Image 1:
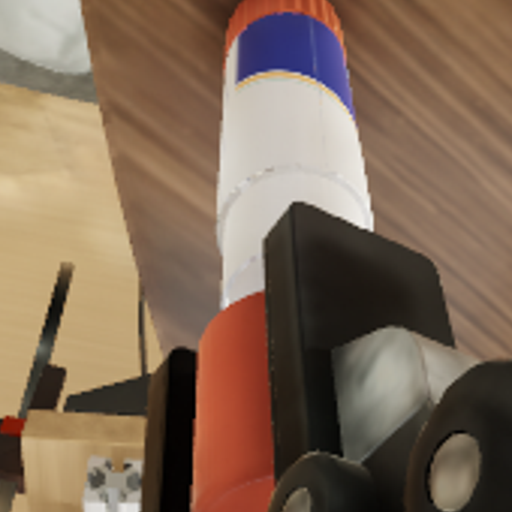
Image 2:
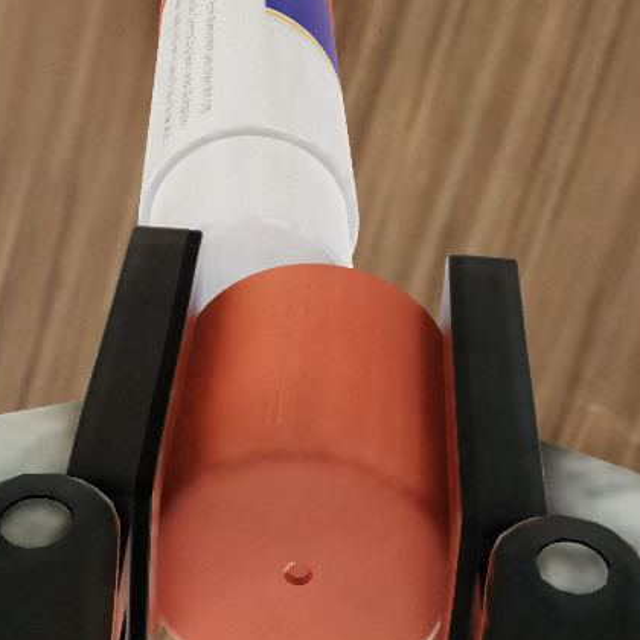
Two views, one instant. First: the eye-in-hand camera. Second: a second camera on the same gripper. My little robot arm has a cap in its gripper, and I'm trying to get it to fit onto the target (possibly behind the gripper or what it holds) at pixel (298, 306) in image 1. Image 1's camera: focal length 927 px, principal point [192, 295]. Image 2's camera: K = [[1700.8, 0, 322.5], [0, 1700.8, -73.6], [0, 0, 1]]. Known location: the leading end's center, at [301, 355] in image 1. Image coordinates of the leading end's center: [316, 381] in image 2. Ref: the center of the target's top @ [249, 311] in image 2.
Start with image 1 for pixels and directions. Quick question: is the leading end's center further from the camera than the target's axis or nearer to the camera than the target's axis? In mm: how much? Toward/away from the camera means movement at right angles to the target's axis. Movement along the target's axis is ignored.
7.4 mm nearer
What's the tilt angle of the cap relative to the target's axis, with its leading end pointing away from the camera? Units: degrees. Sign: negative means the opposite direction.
-7
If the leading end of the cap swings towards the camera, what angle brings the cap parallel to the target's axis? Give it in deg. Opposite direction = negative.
-7
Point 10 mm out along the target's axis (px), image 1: [300, 350]
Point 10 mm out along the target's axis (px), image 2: [250, 364]
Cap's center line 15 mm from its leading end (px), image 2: [306, 486]
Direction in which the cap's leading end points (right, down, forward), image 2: [0.06, -0.37, 0.93]
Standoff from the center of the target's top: 19.0 mm
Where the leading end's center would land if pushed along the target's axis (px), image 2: [308, 279]
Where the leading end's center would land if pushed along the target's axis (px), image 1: [296, 267]
